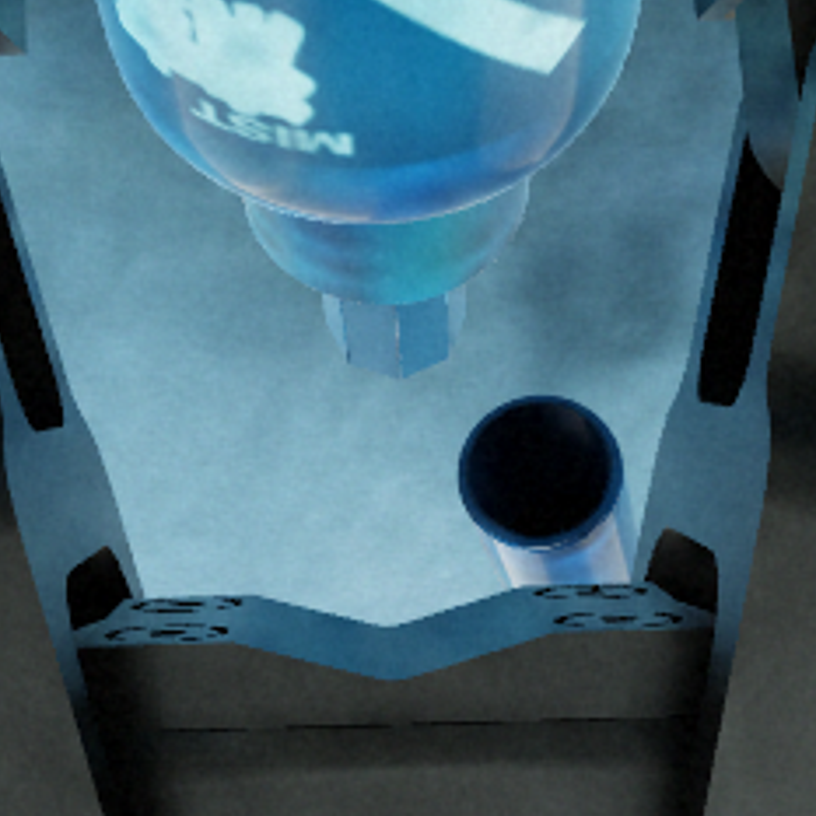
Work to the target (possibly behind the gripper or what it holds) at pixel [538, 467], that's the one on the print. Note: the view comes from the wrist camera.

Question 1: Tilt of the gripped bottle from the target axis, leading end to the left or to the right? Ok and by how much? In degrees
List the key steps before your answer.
Leading end at [395, 315]
30 mm back along its center line: [381, 144]
If it were straight, that would be at [325, 145]
The difference has a component of 53.3 px to the right
At about 11.62 px/mm, that's 53.3 / 11.62 = 4.6 mm
Its tail end leans asin(4.6 / 30) = 9° that way, so its leading end points to the left
Answer: 9 degrees left

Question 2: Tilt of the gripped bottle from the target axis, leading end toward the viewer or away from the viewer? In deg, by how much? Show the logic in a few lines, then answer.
Leading end at [395, 315]
30 mm back along its center line: [381, 144]
If it were straight, that would be at [325, 145]
The difference has a component of 16.4 px toward the viewer
At about 9.4 px/mm, that's 16.4 / 9.4 = 1.7 mm
Its tail end leans asin(1.7 / 30) = 3° that way, so its leading end points away from the viewer
Answer: 3 degrees away

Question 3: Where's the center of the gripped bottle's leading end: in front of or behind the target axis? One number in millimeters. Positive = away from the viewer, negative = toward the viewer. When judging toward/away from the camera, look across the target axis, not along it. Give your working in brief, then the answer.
Leading end at [395, 315], target at [538, 467]
Gap along the axis ≈ 30.9 mm
Pushed straight in, it lands at [453, 454]
Its miss has a component of 41.5 px away from the viewer
Scale that way ≈ 8.58 px/mm
Offset = 41.5 / 8.58 = 4.8 mm
Answer: 4.8
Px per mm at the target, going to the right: 9.3
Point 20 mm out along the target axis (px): [508, 380]
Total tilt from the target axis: 9 degrees
